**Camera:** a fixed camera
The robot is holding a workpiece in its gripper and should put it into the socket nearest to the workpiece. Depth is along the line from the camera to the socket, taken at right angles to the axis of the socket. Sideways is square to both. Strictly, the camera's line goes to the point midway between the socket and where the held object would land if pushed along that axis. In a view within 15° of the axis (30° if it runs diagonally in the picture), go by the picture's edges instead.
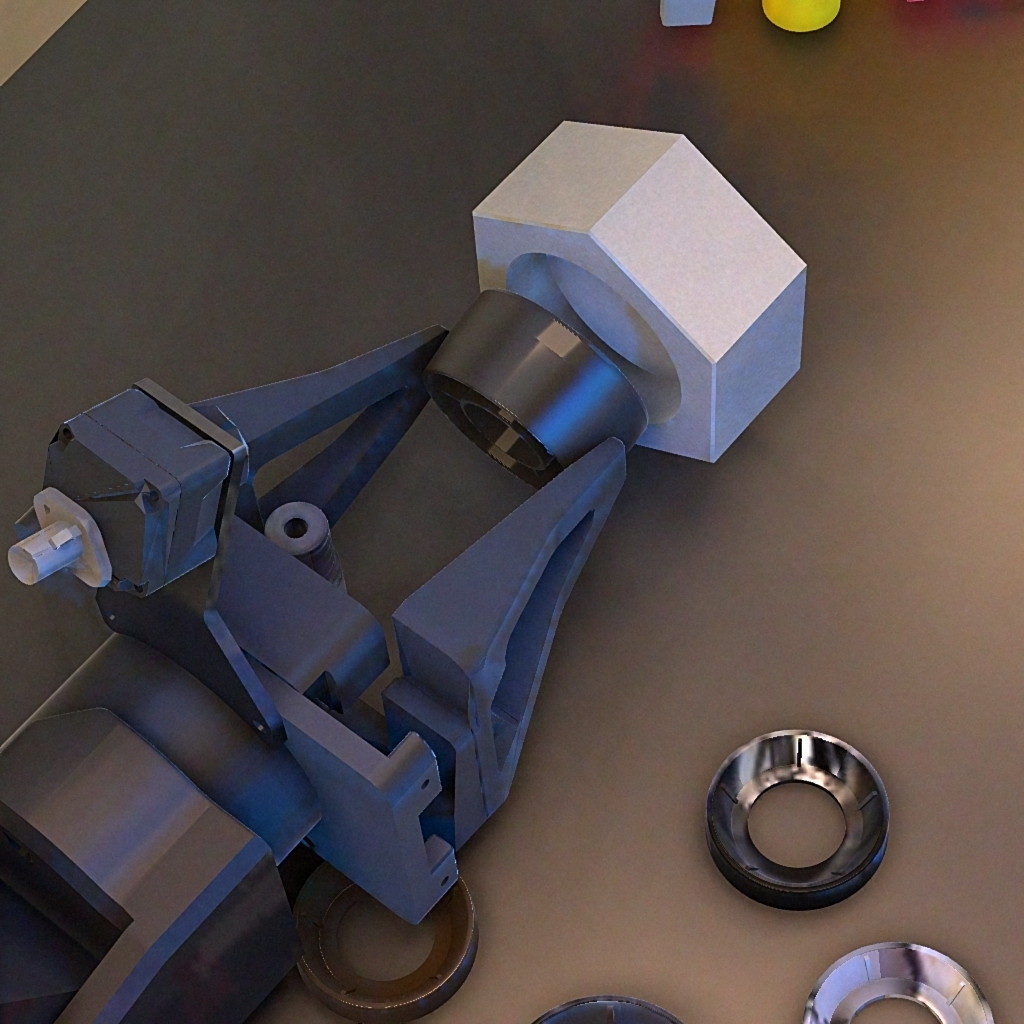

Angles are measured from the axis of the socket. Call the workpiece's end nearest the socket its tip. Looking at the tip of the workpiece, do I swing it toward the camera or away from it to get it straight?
Away
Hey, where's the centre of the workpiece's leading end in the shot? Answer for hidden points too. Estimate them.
[565, 358]
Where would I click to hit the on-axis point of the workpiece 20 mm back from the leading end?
[509, 426]
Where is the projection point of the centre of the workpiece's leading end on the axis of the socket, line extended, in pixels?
[577, 355]
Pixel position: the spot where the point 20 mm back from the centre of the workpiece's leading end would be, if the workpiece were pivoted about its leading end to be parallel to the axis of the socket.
[507, 418]
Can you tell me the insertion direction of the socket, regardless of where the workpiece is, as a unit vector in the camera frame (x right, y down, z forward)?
[0.63, -0.67, 0.38]
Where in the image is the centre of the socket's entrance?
[592, 339]
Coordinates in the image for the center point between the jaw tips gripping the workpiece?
[532, 398]
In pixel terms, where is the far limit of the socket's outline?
[558, 374]
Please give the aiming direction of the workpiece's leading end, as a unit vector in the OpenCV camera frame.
[0.62, -0.76, 0.21]
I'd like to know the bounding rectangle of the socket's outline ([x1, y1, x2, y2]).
[505, 252, 681, 424]
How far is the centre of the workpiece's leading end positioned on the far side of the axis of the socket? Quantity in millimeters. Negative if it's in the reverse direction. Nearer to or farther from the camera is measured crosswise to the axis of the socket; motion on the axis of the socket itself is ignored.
5.4
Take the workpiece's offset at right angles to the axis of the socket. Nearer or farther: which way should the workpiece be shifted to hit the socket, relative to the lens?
Nearer
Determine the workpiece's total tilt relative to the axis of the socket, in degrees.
11.0°
